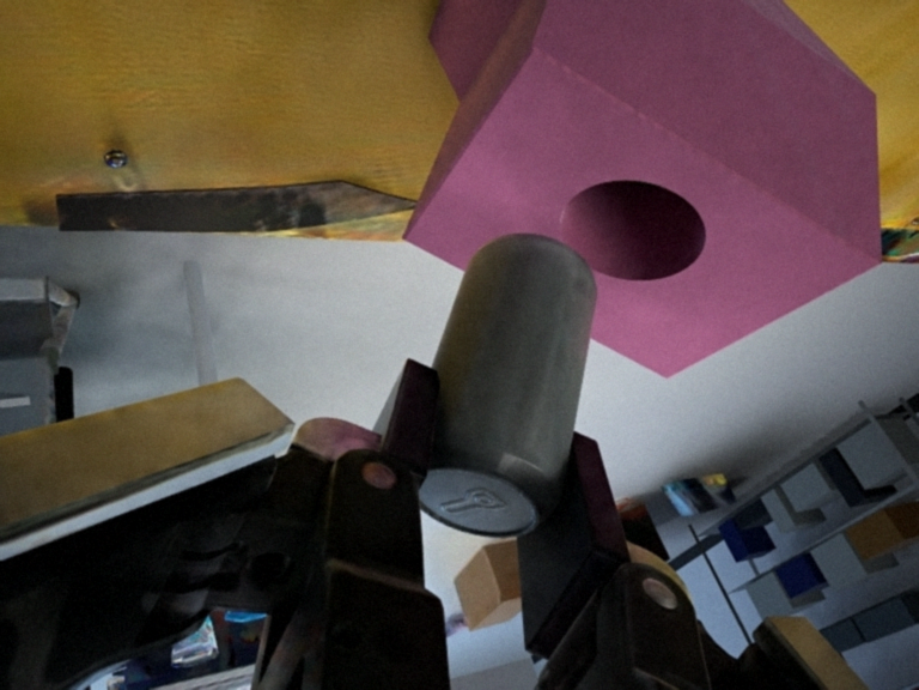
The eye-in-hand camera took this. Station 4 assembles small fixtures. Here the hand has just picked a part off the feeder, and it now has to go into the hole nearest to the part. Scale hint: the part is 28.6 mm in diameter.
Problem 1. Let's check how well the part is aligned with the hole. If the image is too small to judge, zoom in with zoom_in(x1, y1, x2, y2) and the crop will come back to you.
zoom_in(200, 30, 760, 590)
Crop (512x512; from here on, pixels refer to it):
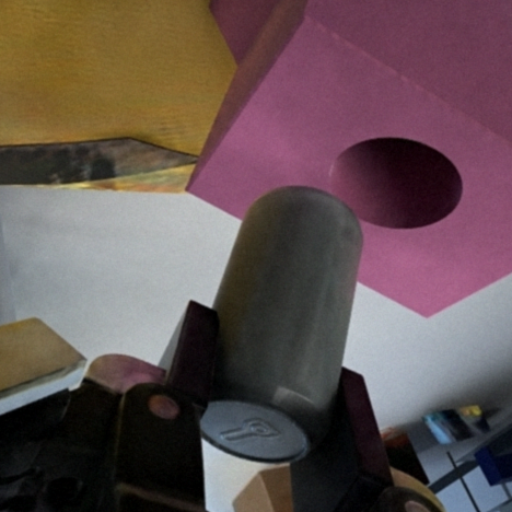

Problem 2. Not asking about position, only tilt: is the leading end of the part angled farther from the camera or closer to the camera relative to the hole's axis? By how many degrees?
7 degrees farther

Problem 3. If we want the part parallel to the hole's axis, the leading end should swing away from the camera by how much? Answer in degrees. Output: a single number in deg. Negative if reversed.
-7

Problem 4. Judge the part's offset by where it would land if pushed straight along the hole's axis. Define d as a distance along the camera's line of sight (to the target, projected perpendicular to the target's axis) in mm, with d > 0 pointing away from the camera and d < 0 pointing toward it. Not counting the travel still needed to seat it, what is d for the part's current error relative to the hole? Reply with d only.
-2

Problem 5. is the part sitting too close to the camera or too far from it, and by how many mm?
too close to the camera, 2 mm

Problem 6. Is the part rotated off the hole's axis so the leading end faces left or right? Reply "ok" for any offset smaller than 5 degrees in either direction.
ok

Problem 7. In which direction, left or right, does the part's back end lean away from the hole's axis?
right

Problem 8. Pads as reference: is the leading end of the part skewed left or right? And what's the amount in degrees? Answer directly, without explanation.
0 degrees

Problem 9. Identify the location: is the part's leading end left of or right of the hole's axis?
left
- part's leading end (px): (303, 229)
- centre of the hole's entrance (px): (393, 186)
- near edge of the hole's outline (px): (409, 139)
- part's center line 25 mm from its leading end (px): (282, 311)
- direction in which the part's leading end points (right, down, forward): [0.24, -0.75, 0.62]
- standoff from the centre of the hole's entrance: 21 mm
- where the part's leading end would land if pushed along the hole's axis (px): (322, 166)
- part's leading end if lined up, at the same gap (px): (380, 251)
